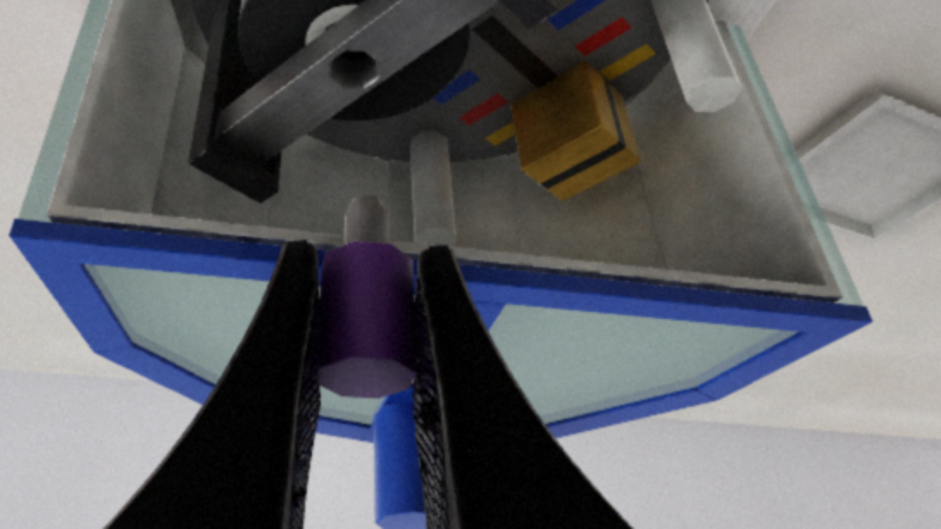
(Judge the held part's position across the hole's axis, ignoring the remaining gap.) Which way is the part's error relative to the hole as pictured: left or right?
Right

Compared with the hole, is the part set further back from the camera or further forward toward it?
Further back
